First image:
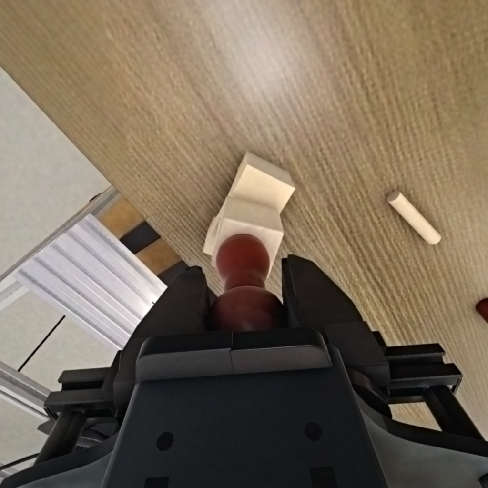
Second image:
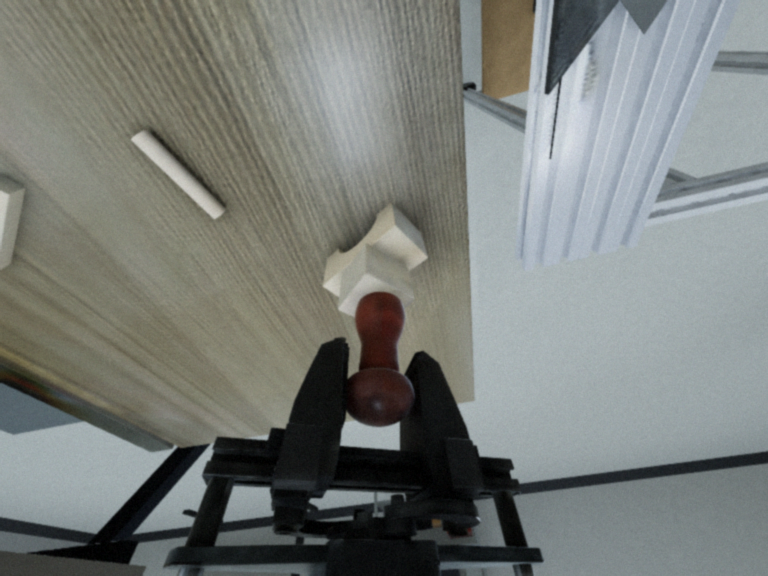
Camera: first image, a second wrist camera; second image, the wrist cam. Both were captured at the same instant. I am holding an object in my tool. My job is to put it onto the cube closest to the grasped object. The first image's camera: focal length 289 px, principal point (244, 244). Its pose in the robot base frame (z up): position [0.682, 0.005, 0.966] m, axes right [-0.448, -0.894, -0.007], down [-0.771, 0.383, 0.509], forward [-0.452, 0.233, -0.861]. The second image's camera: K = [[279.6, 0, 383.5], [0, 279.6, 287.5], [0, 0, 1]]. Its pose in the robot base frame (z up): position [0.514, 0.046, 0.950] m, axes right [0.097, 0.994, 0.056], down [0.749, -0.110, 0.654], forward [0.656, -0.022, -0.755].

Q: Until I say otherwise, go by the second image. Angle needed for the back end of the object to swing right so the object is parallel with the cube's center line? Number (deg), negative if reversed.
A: 4
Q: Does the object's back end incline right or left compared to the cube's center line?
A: Left
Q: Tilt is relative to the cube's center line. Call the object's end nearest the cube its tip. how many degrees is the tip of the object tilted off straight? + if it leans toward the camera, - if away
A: +2°
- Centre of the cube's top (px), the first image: (246, 250)
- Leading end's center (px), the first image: (242, 254)
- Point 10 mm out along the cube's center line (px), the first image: (246, 262)
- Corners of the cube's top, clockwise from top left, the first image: (222, 217), (286, 233), (267, 280), (209, 267)
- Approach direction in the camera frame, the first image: [0.01, -0.51, 0.86]
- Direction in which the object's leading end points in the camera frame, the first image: [-0.04, -0.46, 0.88]
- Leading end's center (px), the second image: (380, 307)
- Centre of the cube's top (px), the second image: (375, 304)
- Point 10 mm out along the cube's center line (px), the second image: (376, 319)
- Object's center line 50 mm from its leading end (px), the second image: (378, 403)
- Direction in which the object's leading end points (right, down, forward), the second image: [0.01, -0.68, 0.74]
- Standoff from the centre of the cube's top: 2.3 mm
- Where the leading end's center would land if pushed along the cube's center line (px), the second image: (380, 304)
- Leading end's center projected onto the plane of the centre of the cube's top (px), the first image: (242, 252)
